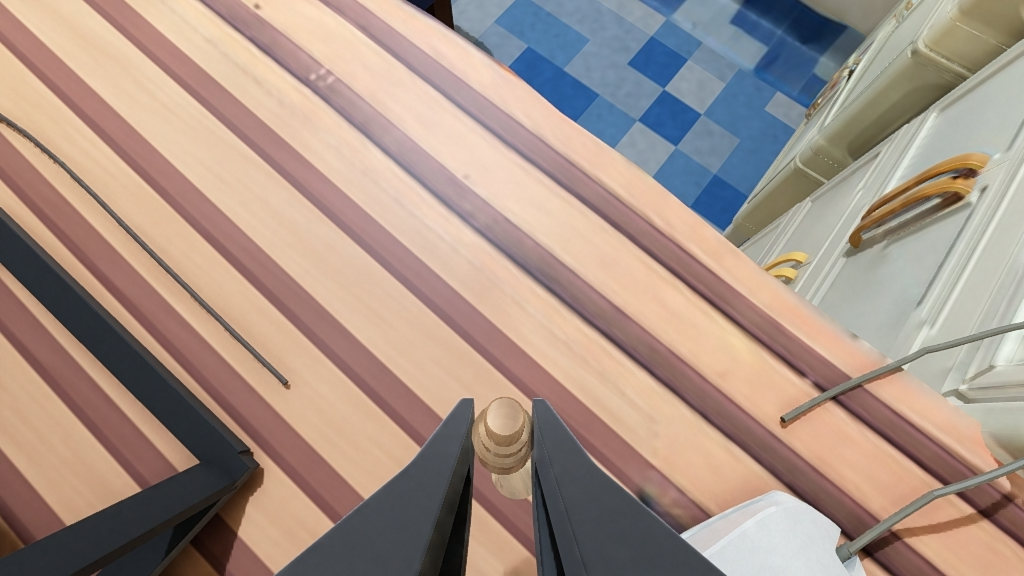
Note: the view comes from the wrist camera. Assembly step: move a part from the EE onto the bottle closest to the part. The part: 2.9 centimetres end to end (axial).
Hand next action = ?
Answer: Tilt the part's tail end 13 deg down in the image, pivoting on its leading end. Shift the part 4.0 mm right and 8.2 mm down in the image. Then guide it straight on.
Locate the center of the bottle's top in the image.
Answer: (518, 476)
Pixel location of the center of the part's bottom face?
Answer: (503, 444)
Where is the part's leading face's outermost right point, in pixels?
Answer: (532, 444)
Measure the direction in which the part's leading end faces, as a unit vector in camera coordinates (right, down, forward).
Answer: [-0.02, 0.47, 0.88]
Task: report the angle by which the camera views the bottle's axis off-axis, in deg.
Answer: 7 deg
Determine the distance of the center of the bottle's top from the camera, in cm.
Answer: 12.8 cm
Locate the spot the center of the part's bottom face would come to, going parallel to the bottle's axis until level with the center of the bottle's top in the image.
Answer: (503, 442)
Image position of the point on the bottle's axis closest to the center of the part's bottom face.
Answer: (520, 481)
